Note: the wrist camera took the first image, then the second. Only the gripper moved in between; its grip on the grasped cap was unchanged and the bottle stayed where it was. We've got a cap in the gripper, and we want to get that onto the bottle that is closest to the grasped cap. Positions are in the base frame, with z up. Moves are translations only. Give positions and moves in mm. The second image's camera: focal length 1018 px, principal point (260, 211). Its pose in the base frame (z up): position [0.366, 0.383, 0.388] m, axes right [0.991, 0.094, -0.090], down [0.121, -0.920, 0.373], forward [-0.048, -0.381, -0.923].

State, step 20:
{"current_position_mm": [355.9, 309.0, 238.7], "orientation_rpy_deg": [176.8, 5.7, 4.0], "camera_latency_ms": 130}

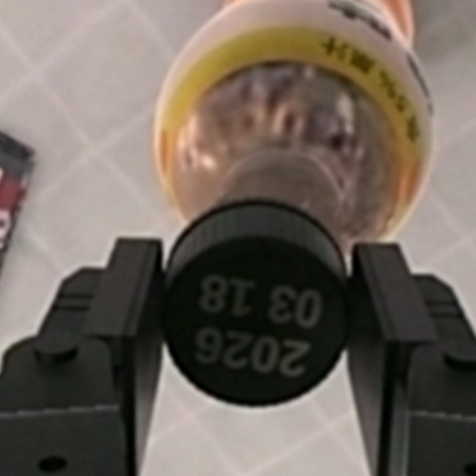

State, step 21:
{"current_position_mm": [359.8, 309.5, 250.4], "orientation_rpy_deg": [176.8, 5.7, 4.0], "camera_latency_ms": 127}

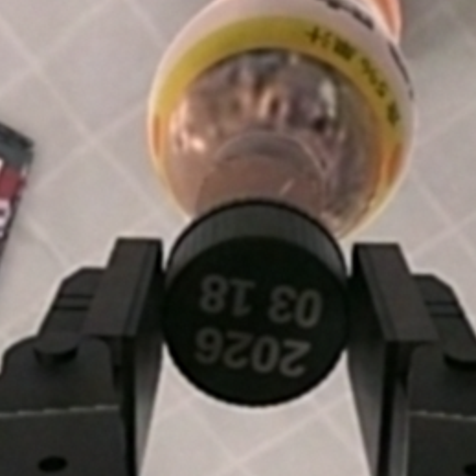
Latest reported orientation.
[176.8, 5.7, 4.0]

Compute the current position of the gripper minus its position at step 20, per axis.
[3.9, 0.5, 11.7]

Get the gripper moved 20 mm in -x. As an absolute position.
[339.8, 309.5, 250.4]
